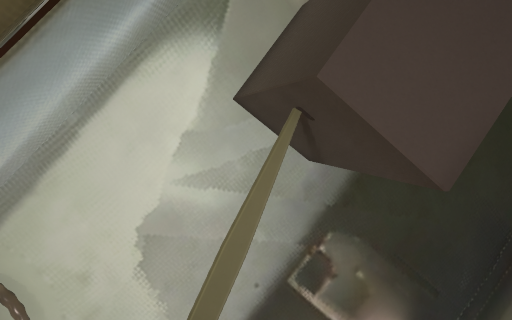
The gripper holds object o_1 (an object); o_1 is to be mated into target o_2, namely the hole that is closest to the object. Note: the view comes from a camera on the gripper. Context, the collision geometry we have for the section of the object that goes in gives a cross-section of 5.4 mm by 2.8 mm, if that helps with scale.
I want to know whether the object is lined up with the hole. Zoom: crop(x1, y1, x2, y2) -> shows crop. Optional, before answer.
crop(190, 60, 340, 210)
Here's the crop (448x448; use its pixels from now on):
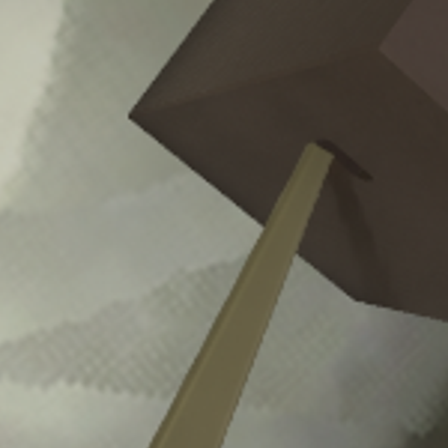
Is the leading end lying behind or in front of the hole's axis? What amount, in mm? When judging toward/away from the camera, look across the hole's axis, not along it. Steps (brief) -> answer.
Leading end at (320, 149), hole at (344, 160)
Gap along the axis ≈ 0.9 mm
Pushed straight in, it lands at (326, 141)
Its miss has a component of 4.2 px toward the viewer
Scale that way ≈ 2.88 px/mm
Offset = 4.2 / 2.88 = 1.5 mm
Answer: 1.5 mm in front
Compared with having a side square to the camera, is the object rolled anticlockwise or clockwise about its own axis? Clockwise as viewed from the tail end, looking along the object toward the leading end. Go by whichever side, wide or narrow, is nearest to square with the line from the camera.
Clockwise
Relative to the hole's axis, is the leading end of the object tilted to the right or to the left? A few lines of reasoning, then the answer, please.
Leading end at (320, 149)
20 mm back along its center line: (232, 344)
If it were straight, that would be at (194, 323)
The difference has a component of 42.8 px to the right
At about 10.96 px/mm, that's 42.8 / 10.96 = 3.9 mm
Its tail end leans asin(3.9 / 20) = 11° that way, so its leading end points to the left
Answer: Left
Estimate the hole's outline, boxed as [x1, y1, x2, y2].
[315, 138, 373, 180]
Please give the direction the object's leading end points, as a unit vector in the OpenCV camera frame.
[0.41, -0.90, 0.11]
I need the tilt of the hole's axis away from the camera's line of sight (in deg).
75
